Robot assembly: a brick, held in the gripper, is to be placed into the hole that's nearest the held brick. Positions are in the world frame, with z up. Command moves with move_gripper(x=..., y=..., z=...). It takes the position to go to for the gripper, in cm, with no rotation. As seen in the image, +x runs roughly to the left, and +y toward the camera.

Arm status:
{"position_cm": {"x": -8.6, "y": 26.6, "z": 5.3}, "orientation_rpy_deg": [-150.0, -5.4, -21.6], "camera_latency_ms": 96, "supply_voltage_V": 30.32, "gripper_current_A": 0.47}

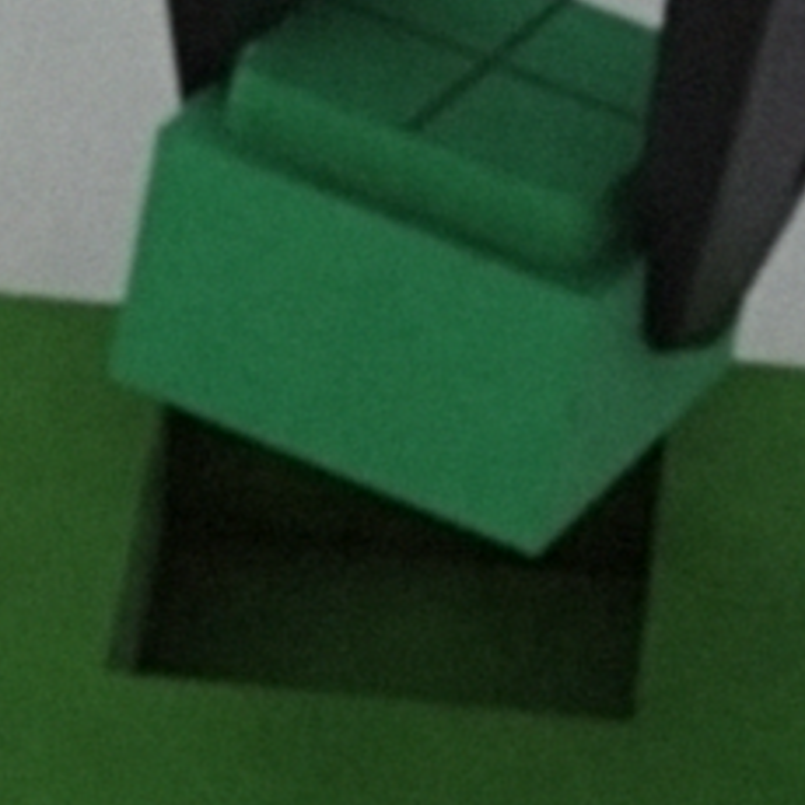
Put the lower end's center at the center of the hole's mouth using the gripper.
move_gripper(x=-8.5, y=26.9, z=4.1)
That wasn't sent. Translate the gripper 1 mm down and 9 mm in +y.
move_gripper(x=-8.6, y=27.5, z=5.2)
